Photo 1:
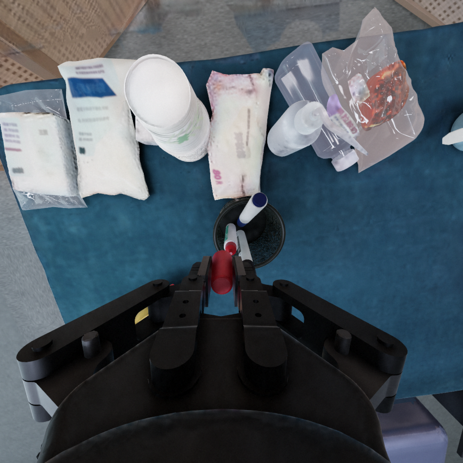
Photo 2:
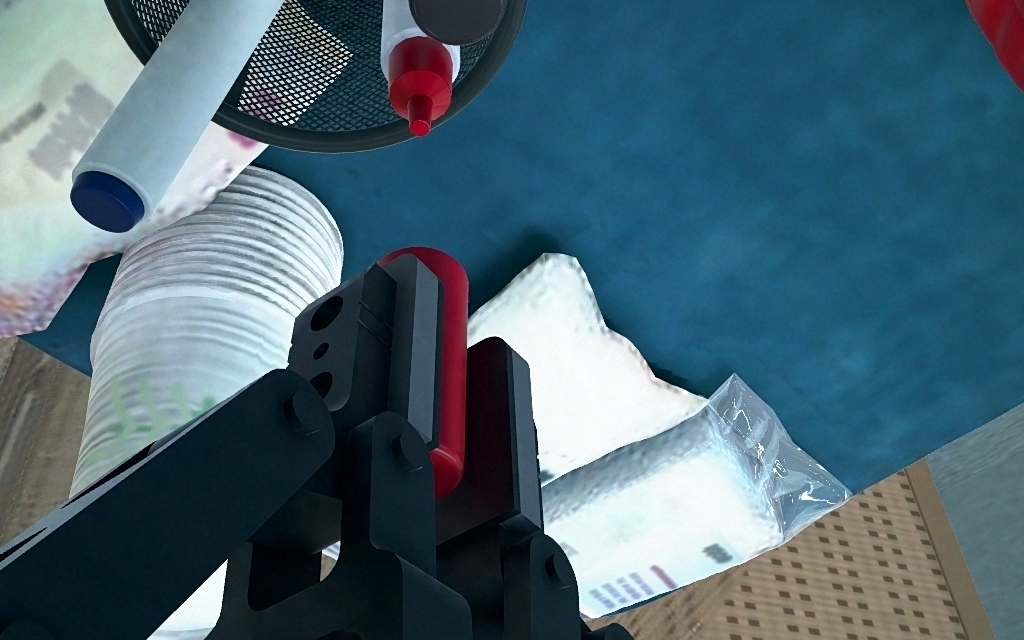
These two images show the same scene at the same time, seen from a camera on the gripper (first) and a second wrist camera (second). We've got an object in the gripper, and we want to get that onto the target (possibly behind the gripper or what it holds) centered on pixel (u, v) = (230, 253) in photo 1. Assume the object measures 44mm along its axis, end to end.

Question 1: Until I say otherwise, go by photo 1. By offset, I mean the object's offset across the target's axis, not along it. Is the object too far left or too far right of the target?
left
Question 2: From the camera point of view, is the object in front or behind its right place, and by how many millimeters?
In front, 7.0 mm
